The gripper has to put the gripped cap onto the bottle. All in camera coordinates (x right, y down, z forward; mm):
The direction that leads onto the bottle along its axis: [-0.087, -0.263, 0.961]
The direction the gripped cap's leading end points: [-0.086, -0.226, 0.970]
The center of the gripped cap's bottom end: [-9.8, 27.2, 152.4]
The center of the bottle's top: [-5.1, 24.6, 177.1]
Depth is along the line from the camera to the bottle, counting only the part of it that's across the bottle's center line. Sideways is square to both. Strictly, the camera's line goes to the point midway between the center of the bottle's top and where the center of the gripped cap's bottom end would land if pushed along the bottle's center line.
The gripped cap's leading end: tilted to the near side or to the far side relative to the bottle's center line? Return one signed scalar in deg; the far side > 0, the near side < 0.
2

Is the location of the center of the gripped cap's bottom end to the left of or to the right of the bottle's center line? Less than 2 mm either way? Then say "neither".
Left

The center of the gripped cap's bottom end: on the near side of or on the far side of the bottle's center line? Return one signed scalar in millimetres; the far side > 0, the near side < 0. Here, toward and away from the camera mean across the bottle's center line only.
-4.5
